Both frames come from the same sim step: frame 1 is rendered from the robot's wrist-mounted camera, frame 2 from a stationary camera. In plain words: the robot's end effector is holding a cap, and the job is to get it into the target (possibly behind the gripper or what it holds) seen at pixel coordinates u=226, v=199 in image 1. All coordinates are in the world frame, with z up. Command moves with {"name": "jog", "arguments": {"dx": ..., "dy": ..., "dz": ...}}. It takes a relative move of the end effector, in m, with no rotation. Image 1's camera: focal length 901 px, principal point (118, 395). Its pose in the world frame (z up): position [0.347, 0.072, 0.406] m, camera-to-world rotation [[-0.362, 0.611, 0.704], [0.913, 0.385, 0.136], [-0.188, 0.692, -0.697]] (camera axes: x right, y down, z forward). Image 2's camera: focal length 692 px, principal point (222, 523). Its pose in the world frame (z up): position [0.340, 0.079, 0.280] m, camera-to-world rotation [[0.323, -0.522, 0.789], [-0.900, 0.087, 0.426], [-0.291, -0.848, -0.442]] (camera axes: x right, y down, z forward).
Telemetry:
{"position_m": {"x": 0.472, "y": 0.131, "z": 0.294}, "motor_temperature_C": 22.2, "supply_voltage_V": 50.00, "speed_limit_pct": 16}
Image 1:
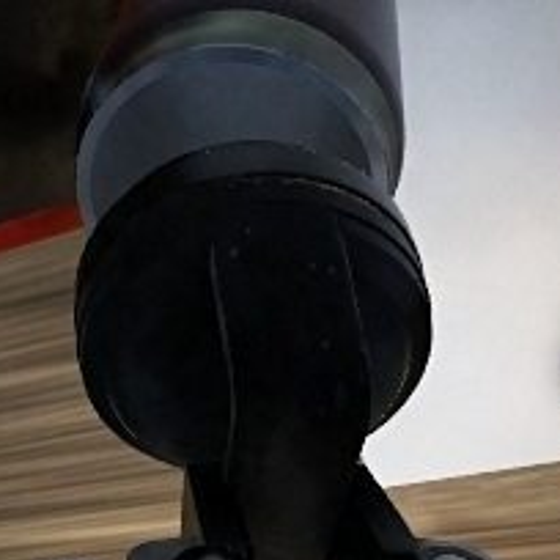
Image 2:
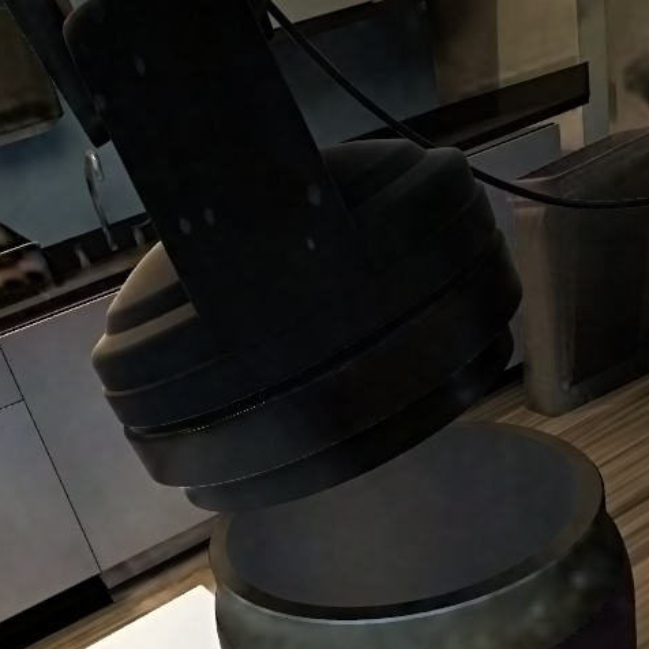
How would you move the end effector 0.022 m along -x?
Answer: {"name": "jog", "arguments": {"dx": -0.022, "dy": 0.000, "dz": 0.000}}
